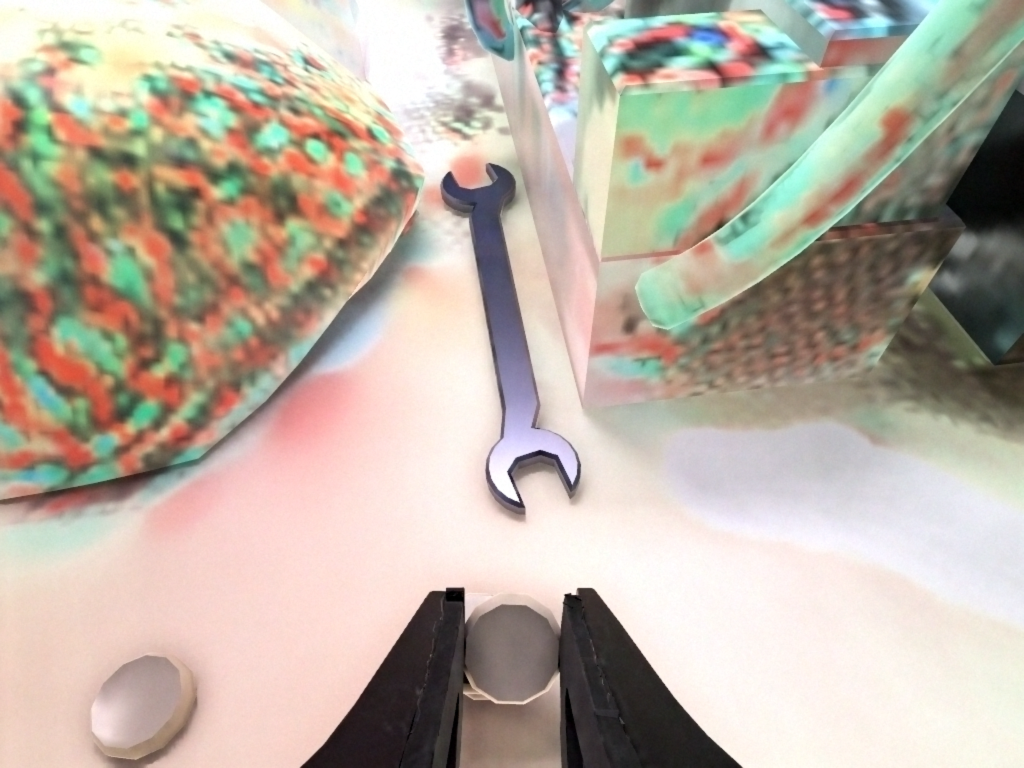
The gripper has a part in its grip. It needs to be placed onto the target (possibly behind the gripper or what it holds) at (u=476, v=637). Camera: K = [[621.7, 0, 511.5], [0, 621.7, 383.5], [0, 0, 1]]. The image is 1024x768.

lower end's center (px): (511, 643)
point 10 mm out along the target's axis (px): (473, 616)
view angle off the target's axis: 18 degrees
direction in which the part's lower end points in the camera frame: [-0.01, 0.11, 0.99]
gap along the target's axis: 5.4 mm
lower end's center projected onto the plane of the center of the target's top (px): (512, 653)
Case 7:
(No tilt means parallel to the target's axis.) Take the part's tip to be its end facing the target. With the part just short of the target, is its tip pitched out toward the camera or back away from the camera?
Back away from the camera
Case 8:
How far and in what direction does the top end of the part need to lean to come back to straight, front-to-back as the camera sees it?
33° away from the camera
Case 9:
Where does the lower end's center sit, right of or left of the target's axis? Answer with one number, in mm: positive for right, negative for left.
5.5
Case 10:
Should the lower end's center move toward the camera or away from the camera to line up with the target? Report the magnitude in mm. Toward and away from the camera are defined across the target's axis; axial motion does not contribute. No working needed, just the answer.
away, 3.3 mm
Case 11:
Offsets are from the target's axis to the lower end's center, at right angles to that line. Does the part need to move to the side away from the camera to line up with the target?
Yes
